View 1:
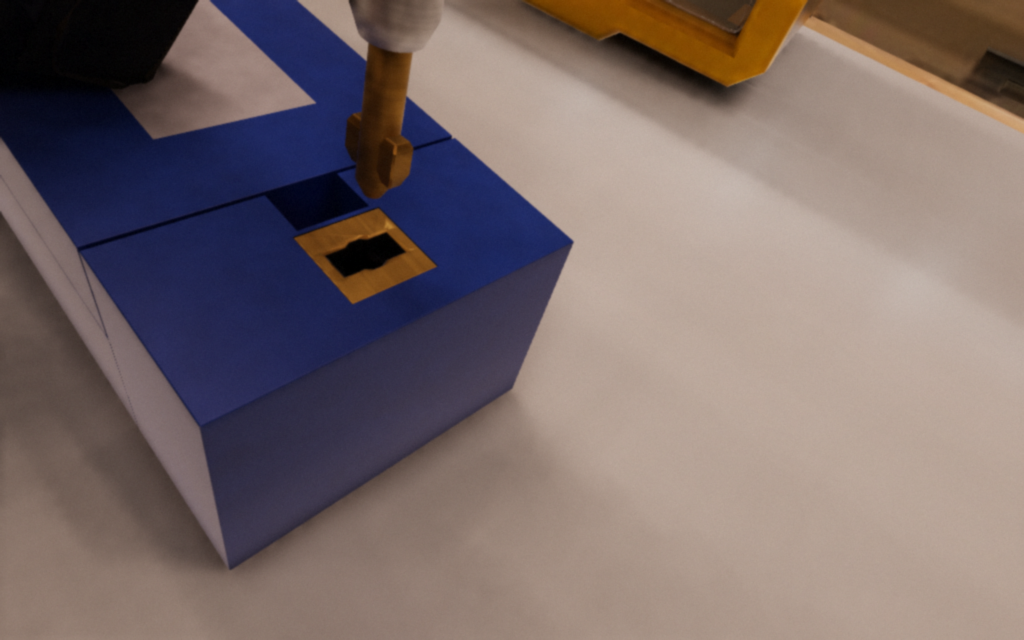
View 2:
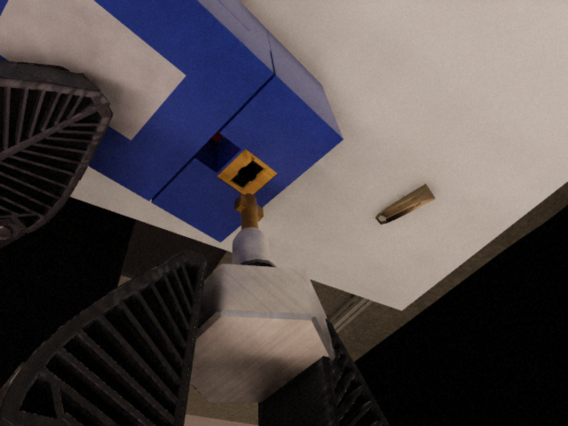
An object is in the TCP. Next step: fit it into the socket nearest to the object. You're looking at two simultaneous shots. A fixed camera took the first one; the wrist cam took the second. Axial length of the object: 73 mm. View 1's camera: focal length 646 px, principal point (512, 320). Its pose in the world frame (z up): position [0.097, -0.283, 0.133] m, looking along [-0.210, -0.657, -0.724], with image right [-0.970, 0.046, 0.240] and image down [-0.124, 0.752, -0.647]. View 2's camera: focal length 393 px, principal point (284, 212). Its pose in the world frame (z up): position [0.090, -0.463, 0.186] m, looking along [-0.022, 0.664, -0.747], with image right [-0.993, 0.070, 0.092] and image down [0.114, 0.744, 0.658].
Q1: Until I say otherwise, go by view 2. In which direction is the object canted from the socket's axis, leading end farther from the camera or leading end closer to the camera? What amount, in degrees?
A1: Farther, 5.2 deg
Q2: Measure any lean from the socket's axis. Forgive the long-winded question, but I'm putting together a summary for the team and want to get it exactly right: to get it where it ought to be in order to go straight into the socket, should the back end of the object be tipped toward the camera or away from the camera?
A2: Away
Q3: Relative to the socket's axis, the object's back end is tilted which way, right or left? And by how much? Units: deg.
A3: Right, 0.2 deg
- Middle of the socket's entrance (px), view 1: (366, 251)
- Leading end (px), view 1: (372, 194)
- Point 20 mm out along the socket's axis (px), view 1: (376, 157)
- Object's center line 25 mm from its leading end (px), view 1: (391, 39)
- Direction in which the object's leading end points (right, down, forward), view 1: [-0.25, 0.71, 0.66]
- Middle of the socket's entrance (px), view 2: (247, 175)
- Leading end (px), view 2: (248, 196)
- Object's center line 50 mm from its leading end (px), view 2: (252, 292)
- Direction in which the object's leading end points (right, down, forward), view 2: [-0.10, -0.59, 0.80]
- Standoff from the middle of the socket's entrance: 13 mm
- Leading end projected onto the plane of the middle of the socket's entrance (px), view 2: (247, 176)
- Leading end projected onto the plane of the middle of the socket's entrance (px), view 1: (366, 254)
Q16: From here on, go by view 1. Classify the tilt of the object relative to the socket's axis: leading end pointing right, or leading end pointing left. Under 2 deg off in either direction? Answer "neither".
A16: neither
